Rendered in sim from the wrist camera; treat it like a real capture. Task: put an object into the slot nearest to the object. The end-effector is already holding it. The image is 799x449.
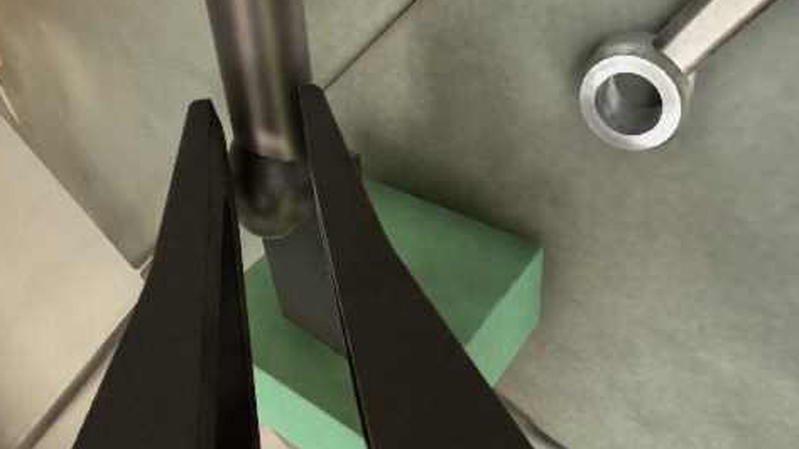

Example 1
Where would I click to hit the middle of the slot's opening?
(330, 339)

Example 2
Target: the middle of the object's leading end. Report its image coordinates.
(329, 344)

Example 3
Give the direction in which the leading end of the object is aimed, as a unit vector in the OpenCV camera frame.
[0.09, 0.78, 0.62]

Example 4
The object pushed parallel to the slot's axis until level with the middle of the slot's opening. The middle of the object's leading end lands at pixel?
(332, 358)

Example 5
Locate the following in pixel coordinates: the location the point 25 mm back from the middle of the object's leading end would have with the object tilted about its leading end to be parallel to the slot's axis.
(310, 273)

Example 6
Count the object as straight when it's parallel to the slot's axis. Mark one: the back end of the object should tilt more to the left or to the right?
left

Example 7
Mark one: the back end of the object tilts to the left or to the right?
right

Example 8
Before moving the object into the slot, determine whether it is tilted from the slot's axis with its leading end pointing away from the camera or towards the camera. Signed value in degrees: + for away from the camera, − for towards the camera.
-1

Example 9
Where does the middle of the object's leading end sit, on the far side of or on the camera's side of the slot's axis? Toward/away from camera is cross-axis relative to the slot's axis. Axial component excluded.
camera's side

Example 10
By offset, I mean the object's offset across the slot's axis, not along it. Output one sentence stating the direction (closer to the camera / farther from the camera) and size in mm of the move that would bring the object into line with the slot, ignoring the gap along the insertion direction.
Move it 5.9 mm farther from the camera.

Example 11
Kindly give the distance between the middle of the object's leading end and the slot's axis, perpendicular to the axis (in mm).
5.9
